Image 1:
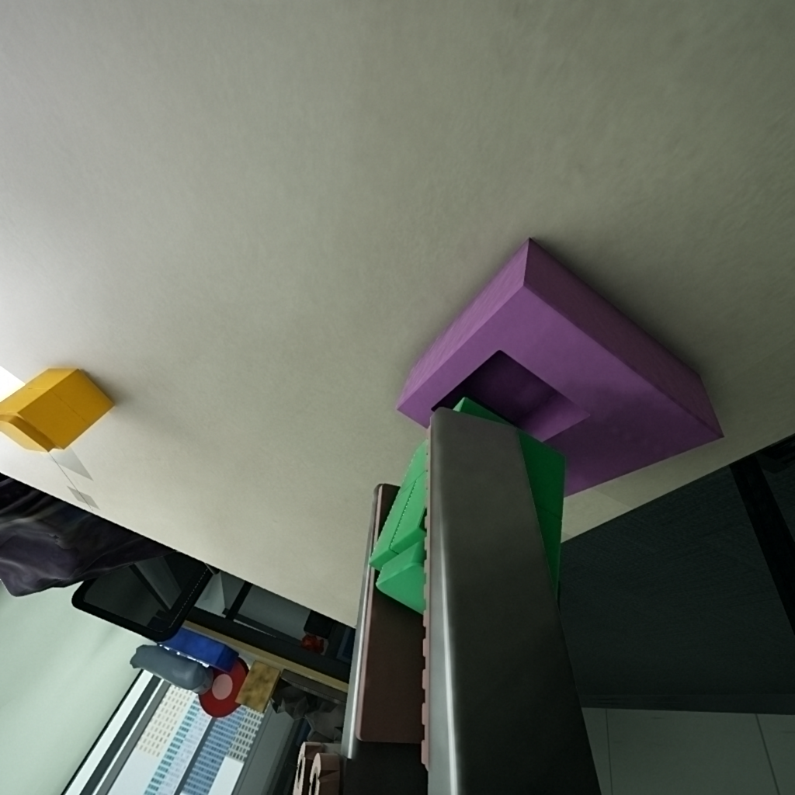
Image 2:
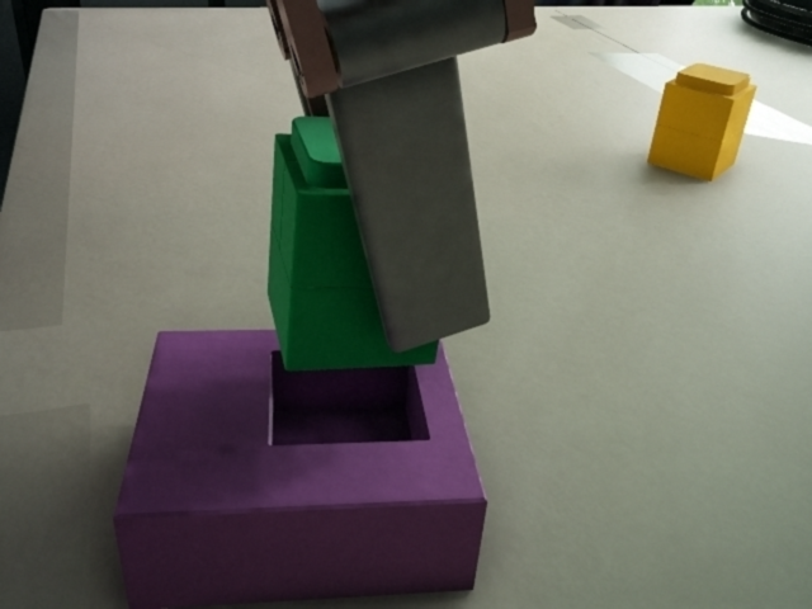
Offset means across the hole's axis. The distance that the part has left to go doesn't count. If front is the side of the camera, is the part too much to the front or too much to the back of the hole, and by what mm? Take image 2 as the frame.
Too much to the back, 6.4 mm.
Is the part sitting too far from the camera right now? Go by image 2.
Yes
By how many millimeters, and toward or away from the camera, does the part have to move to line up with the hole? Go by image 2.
6.4 mm toward the camera.
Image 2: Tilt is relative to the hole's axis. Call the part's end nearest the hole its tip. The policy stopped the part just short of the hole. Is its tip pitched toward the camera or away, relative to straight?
Its tip is pitched toward the camera.
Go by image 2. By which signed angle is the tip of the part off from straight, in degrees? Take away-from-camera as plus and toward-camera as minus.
-2°
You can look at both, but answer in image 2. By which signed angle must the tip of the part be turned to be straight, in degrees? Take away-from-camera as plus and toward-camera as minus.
+2°
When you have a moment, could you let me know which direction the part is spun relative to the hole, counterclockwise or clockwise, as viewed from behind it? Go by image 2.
Counterclockwise
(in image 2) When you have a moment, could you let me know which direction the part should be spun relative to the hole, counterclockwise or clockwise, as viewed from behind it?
Clockwise
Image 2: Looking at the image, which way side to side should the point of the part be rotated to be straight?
Right
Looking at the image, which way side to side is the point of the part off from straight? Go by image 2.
Left
